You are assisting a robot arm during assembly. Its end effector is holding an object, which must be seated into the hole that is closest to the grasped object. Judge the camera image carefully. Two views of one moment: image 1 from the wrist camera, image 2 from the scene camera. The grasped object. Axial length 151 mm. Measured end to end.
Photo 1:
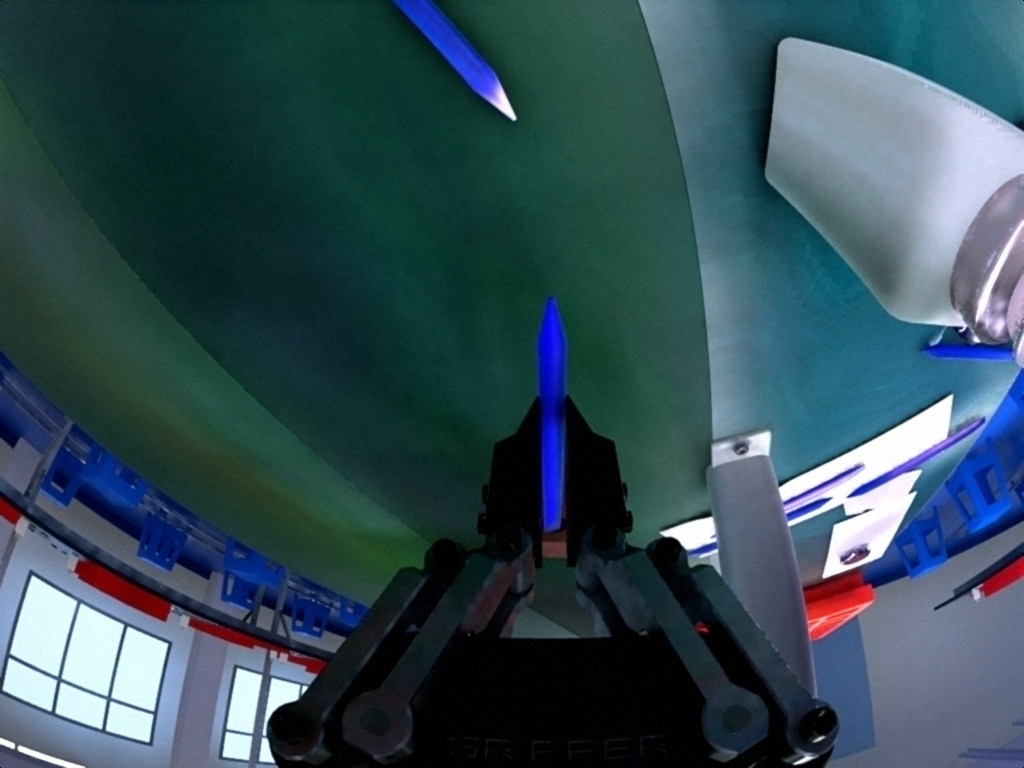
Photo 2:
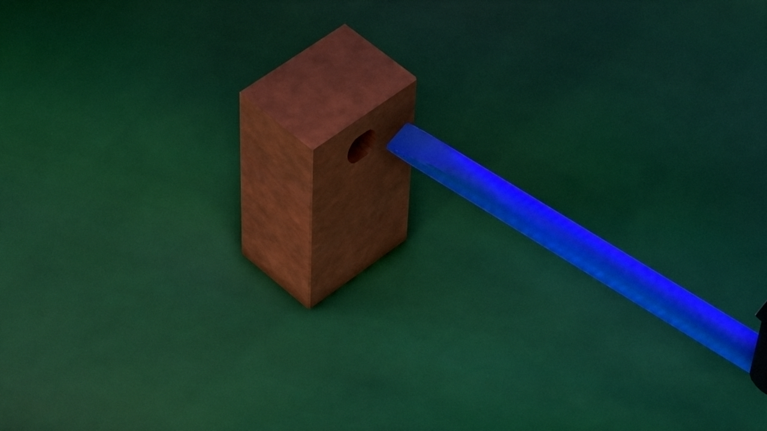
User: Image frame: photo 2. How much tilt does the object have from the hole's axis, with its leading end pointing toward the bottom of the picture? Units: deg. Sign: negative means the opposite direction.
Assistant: 6
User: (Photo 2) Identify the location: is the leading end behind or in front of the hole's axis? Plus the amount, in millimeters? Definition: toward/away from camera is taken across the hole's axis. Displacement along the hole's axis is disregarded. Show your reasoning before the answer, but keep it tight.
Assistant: Photo 2: leading end at [396, 135], hole at [361, 146]
Photo 1: leading end at [552, 530], hole at [558, 524]
Let g be the gap along the axis, d the offset away from photo 2's camera, and s the offset downward in photo 2
s ≈ -7.1 mm
In photo 2 it looks 4.7 mm out along the axis: 0.88 g + 0.48 d = 4.7
In photo 1 it looks -2.3 mm across the axis (right is positive): -0.78 d + 0.63 s = -2.3
Solving: g = 6.9 mm, d = -2.8 mm
Answer: 2.8 mm in front
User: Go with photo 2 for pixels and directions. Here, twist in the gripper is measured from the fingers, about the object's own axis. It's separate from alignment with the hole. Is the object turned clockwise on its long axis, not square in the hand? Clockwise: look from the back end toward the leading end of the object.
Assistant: no
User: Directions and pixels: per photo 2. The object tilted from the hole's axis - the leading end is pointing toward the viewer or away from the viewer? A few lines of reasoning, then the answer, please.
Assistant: Leading end at [396, 135]
50 mm back along its center line: [569, 240]
If it were straight, that would be at [552, 255]
The difference has a component of 4.9 px away from the viewer
At about 1.76 px/mm, that's 4.9 / 1.76 = 2.8 mm
Its back end leans asin(2.8 / 50) = 3° that way, so its leading end points toward the viewer
Answer: toward
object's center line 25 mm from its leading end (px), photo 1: [552, 510]
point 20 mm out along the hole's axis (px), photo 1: [563, 509]
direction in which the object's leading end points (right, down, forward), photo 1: [0.08, 0.66, 0.75]
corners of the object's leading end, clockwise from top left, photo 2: [407, 121], [407, 124], [385, 149], [385, 146]
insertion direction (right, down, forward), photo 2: [-0.70, -0.55, 0.45]
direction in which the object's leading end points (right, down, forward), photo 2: [-0.77, -0.49, 0.40]
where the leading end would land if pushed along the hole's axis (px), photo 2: [375, 119]
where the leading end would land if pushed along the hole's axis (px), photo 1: [550, 534]
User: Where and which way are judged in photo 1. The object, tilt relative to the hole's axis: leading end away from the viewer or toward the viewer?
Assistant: away
